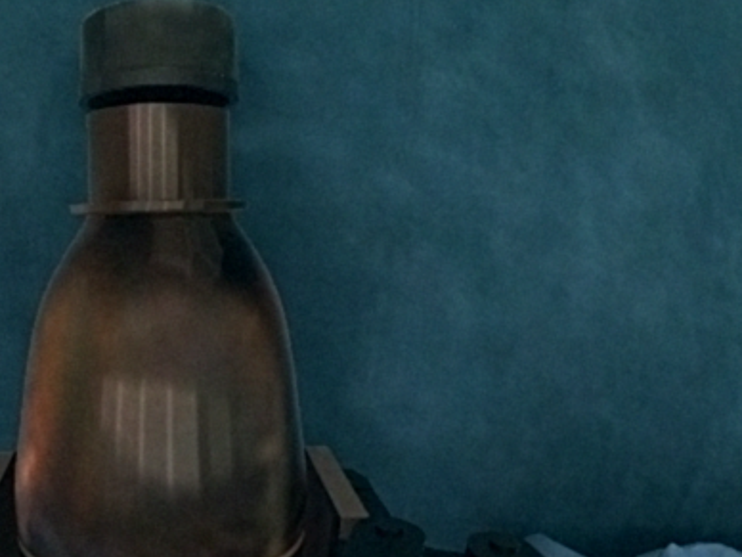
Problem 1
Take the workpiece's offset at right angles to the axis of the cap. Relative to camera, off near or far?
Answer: Near
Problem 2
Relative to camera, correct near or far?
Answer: Far
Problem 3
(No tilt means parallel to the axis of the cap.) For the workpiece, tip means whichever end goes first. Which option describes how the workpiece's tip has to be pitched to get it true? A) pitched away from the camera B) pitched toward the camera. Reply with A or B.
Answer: A
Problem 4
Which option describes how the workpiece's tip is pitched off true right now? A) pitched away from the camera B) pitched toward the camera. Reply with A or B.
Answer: B
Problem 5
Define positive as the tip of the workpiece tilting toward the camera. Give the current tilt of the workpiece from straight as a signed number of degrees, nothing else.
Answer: 3.5
